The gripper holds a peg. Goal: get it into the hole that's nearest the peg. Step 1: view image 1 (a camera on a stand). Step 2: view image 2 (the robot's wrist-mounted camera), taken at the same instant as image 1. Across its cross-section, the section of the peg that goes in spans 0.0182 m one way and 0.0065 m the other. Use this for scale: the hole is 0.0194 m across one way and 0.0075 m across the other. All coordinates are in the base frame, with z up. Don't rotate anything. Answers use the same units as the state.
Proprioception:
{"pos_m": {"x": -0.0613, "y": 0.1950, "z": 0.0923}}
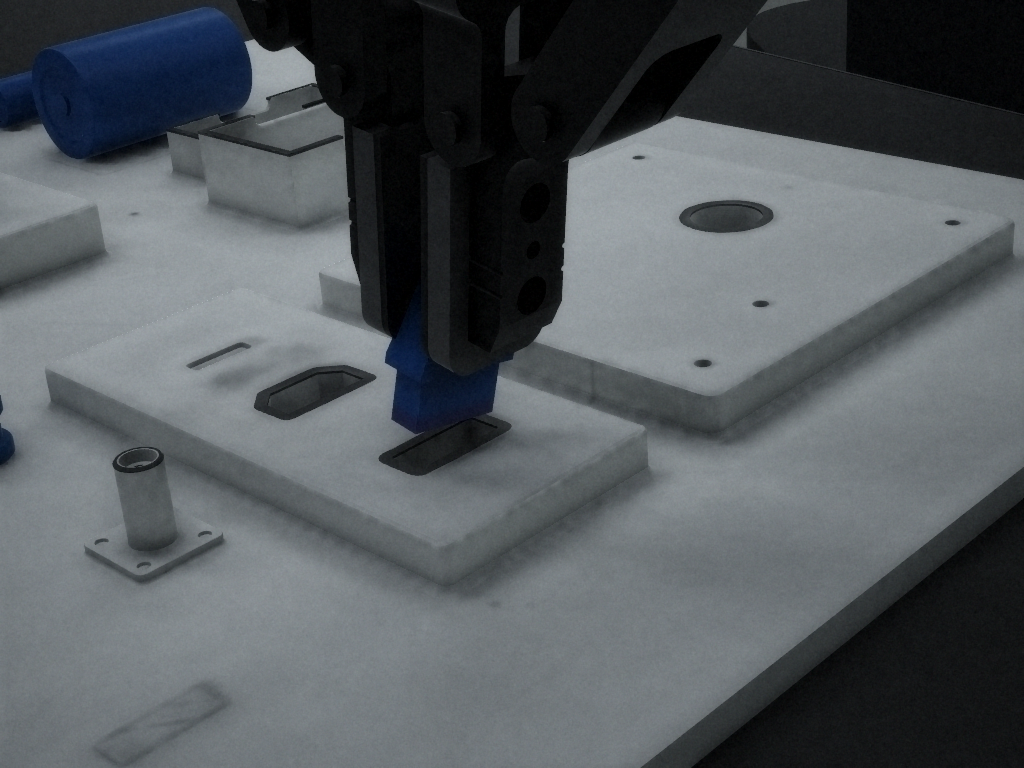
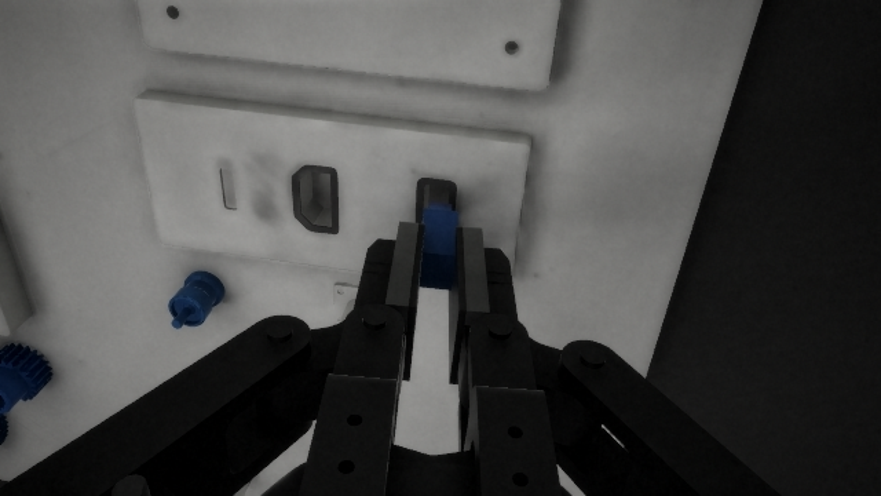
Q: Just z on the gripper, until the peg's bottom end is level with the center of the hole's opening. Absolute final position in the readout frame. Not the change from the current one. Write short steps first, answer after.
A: Now at {"x": -0.0613, "y": 0.1950, "z": 0.0923}
Move by {"x": 0.0000, "y": 0.0000, "z": -0.0065}
x: -0.0613 + 0.0000 = -0.0613
y: 0.1950 + 0.0000 = 0.1950
z: 0.0923 - 0.0065 = 0.0858
Final answer: {"x": -0.0613, "y": 0.1950, "z": 0.0858}
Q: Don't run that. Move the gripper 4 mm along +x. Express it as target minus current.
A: {"x": 0.0040, "y": 0.0000, "z": 0.0000}
